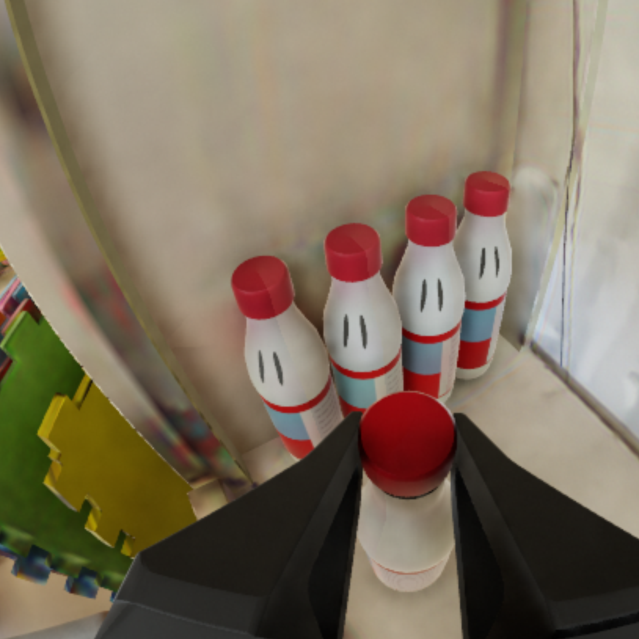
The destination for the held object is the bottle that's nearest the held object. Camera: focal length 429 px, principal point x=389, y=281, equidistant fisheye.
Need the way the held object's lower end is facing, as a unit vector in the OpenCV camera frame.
[0.03, 0.68, 0.73]
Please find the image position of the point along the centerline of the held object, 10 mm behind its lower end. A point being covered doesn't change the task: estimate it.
x=407, y=439
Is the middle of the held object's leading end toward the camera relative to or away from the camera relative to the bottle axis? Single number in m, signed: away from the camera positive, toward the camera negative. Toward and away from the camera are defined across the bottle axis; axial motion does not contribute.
0.002
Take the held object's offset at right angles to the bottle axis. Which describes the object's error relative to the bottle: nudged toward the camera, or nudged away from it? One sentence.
It's nudged away from the camera.
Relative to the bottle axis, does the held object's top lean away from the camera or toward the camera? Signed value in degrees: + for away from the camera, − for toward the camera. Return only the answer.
-5
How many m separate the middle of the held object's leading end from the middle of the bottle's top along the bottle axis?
0.003 m
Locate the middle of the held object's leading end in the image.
x=407, y=452
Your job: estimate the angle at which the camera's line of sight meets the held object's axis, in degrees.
20 degrees
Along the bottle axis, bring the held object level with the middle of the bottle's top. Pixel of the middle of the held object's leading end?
x=407, y=456
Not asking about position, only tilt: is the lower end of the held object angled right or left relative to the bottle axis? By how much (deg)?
left, 1 degree
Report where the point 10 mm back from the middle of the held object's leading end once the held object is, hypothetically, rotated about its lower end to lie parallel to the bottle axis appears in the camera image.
x=407, y=435
